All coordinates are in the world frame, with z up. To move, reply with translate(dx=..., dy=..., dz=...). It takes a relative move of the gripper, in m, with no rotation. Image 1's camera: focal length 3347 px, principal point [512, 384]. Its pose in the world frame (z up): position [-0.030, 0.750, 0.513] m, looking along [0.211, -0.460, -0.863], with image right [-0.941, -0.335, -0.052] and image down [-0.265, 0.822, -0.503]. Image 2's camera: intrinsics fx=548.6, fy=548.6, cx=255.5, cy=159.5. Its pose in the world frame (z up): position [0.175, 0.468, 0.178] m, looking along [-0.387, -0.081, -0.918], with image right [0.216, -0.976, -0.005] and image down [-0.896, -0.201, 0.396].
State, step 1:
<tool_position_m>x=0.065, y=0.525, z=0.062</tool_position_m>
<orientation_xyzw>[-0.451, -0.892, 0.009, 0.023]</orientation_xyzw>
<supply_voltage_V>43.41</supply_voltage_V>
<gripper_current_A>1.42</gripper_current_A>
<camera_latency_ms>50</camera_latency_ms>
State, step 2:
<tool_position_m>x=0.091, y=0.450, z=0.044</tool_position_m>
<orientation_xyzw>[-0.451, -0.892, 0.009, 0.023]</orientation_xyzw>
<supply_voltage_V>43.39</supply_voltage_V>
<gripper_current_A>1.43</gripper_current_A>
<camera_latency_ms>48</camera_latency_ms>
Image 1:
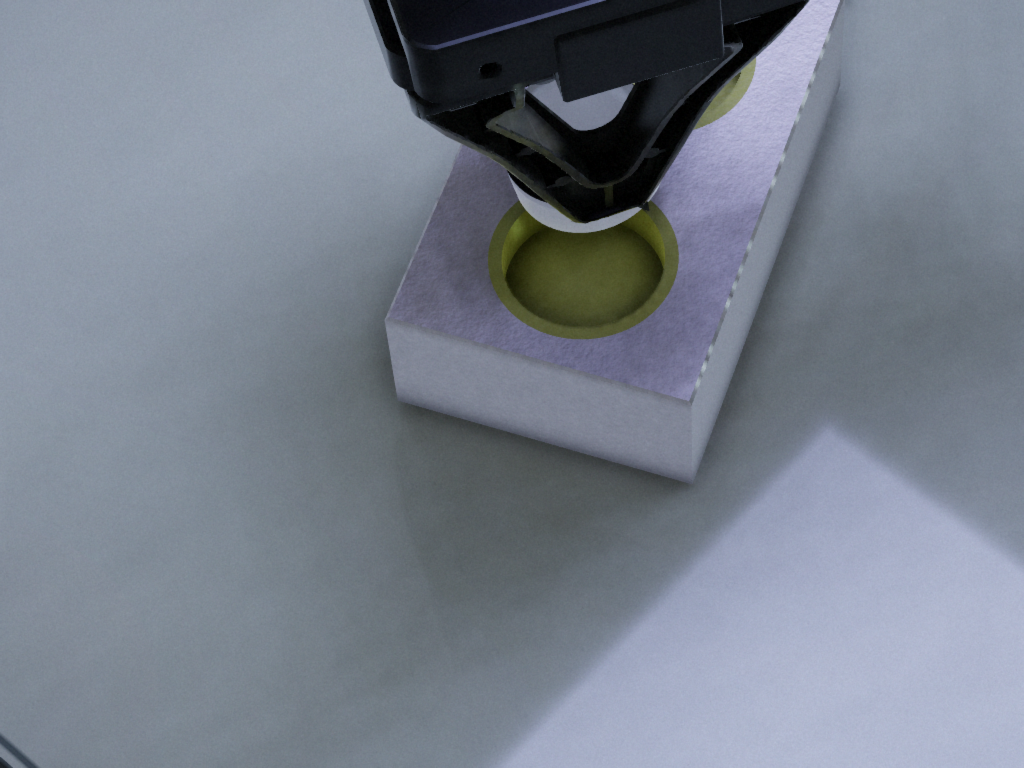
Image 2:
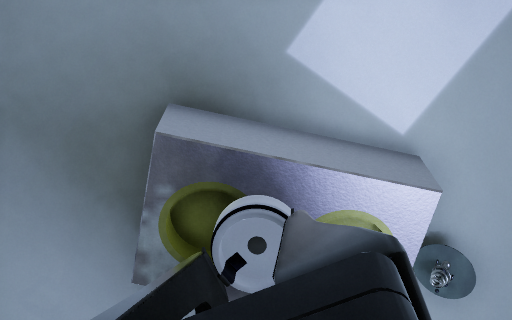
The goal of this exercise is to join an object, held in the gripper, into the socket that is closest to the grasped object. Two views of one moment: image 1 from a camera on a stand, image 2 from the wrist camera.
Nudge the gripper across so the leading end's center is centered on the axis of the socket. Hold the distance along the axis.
translate(dx=-0.004, dy=0.015, dz=0.000)

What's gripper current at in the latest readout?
1.43 A

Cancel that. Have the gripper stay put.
translate(dx=0.000, dy=0.000, dz=0.000)
